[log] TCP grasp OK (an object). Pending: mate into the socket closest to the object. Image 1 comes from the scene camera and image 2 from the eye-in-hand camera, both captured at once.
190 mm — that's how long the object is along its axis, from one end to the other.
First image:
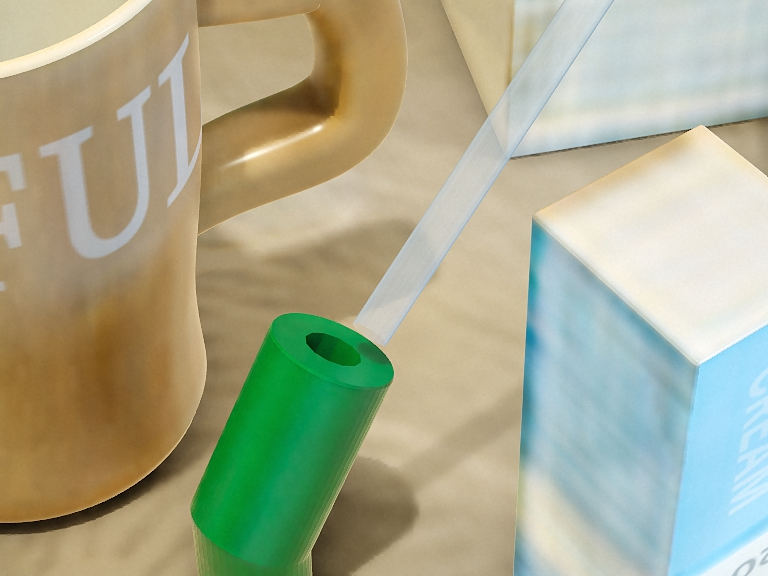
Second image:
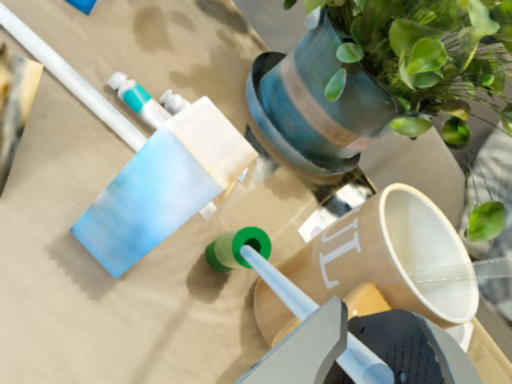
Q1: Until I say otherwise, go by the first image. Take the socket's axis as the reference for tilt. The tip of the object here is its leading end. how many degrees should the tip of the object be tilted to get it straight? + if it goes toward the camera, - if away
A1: -10.5°
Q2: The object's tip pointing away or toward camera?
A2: toward
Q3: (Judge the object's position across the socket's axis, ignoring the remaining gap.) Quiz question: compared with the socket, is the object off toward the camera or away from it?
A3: Away from it
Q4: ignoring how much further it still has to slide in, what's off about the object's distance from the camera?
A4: it's too far
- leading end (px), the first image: (369, 334)
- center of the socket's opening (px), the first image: (333, 349)
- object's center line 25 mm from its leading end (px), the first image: (438, 229)
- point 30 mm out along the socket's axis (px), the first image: (393, 218)
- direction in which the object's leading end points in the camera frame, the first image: [-0.54, 0.82, 0.19]
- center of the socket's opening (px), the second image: (252, 247)
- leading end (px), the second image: (246, 251)
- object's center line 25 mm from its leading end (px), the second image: (252, 257)
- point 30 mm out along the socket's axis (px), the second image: (269, 246)
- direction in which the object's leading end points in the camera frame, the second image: [-0.17, -0.02, 0.98]
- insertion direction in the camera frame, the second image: [-0.33, 0.13, 0.93]
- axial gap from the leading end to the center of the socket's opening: 4.8 mm
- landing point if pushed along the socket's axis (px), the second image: (243, 251)
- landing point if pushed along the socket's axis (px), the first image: (360, 354)
